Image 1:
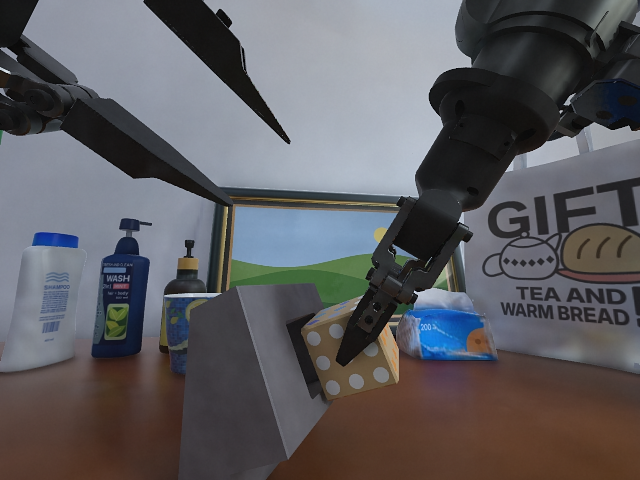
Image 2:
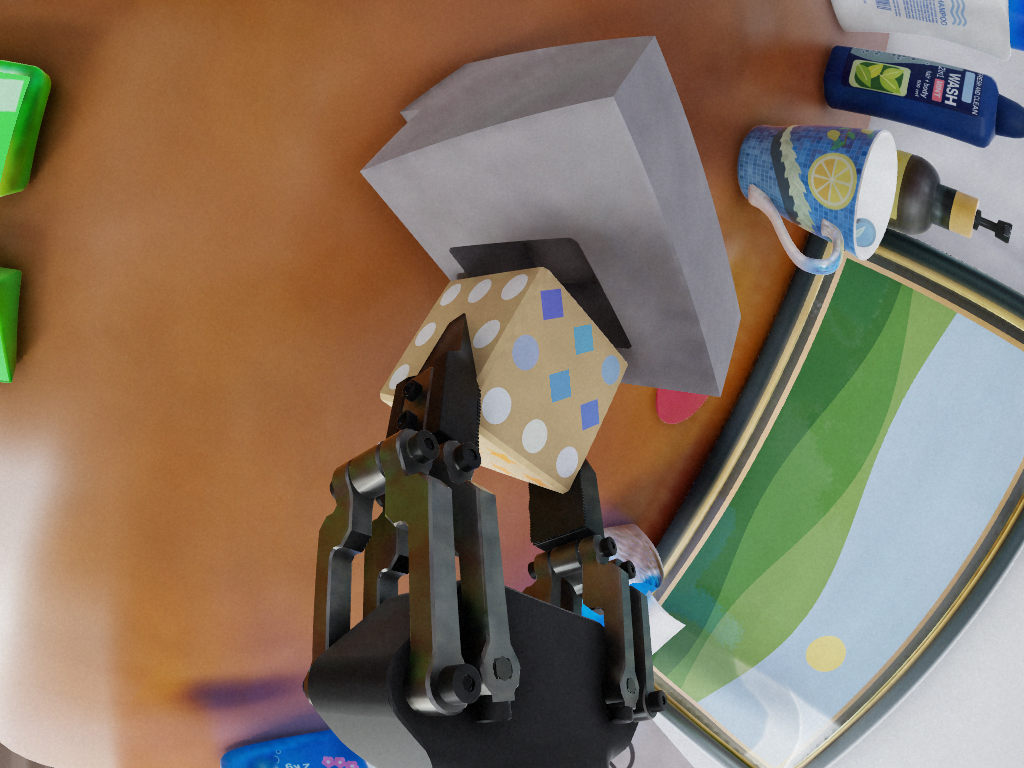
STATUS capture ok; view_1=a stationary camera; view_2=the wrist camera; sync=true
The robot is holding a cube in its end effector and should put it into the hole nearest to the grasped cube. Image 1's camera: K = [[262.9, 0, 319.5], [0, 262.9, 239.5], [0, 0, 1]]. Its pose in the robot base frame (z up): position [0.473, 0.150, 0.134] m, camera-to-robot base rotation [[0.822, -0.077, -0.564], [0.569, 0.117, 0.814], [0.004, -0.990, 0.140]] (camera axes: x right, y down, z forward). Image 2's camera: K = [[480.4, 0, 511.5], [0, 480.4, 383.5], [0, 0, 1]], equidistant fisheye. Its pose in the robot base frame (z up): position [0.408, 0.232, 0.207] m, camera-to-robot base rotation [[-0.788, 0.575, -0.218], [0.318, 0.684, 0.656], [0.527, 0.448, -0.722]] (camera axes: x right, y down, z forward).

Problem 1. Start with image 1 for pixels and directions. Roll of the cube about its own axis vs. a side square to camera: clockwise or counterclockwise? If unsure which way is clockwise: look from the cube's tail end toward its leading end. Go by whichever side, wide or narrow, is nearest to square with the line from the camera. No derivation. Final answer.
counterclockwise
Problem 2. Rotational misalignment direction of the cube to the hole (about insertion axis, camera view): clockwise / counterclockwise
counterclockwise
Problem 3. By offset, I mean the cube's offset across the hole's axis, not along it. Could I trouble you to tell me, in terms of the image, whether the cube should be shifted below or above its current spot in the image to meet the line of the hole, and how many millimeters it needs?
Above, 3.1 mm
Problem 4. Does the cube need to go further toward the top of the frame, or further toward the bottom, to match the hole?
Further toward the top
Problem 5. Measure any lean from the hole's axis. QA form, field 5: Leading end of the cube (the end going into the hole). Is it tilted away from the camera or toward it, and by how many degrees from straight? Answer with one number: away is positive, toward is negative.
-2°
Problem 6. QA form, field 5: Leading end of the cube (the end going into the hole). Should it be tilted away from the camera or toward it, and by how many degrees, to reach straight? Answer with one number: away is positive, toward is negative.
2°
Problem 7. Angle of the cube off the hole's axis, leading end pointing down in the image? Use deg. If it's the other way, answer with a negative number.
-3
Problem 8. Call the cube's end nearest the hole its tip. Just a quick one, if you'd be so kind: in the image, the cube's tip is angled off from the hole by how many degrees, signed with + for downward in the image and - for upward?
-3°
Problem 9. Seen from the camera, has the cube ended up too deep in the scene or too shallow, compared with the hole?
Too deep
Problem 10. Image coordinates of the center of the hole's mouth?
(313, 349)
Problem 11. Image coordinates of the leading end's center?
(322, 350)
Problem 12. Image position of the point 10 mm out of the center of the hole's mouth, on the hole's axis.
(324, 345)
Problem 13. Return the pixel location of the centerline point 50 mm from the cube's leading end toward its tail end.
(381, 332)
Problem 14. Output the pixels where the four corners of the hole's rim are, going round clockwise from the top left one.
(284, 321), (314, 312), (337, 373), (311, 400)
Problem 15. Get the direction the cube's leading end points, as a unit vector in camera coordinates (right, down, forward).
[-0.88, 0.39, 0.27]
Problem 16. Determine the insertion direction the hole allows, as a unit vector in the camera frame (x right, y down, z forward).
[-0.85, 0.45, 0.29]
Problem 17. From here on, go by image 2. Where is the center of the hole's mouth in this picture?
(540, 297)
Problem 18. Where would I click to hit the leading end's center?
(538, 318)
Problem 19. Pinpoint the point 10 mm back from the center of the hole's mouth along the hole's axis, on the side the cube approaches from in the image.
(529, 319)
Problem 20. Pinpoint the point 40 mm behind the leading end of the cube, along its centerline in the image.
(487, 412)
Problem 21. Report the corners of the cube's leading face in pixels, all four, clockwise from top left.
(450, 278), (547, 262), (631, 362), (532, 356)
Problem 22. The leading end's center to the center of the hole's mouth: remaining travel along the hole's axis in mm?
3.2 mm
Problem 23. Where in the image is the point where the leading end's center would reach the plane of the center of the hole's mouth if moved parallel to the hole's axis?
(542, 311)
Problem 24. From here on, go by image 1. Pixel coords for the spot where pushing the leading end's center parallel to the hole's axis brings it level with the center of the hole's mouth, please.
(319, 351)
